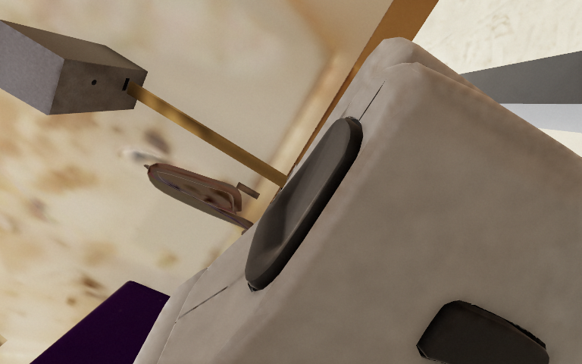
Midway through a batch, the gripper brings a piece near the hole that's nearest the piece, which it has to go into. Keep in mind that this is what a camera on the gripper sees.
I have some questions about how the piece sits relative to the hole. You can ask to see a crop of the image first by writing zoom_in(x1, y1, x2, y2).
zoom_in(90, 30, 190, 130)
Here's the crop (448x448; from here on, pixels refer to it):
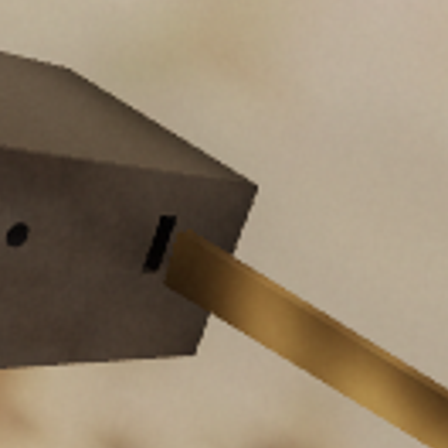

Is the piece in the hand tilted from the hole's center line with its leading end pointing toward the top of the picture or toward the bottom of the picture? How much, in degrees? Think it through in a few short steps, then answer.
Leading end at (177, 257)
30 mm back along its center line: (347, 362)
If it were straight, that would be at (348, 362)
The difference has a component of 0.9 px toward the bottom of the picture
At about 6.35 px/mm, that's 0.9 / 6.35 = 0.1 mm
Its back end leans asin(0.1 / 30) = 0° that way
=> 0°

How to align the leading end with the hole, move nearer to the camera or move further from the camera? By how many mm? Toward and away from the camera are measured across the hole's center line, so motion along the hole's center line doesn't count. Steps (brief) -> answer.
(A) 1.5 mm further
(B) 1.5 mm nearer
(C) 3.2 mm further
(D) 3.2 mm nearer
Leading end at (177, 257), hole at (159, 244)
Gap along the axis ≈ 5.1 mm
Pushed straight in, it lands at (147, 239)
Its miss has a component of 12.8 px nearer to the camera
Scale that way ≈ 4.04 px/mm
Offset = 12.8 / 4.04 = 3.2 mm
=> C

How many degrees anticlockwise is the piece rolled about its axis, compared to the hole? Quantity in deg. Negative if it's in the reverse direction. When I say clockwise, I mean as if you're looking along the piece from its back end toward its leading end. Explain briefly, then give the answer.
Across its leading end, its midline runs from (170, 283) to (184, 231)
Matched to the hole, that would run from (167, 283) to (187, 231)
So it's rolled about 7° anticlockwise
=> 7

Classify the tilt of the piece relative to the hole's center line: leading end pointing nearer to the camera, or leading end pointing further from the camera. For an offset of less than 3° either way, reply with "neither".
neither
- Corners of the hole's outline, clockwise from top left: (161, 215), (177, 217), (157, 272), (141, 272)
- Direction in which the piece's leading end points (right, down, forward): [-0.85, -0.52, -0.08]
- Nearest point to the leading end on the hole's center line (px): (188, 262)
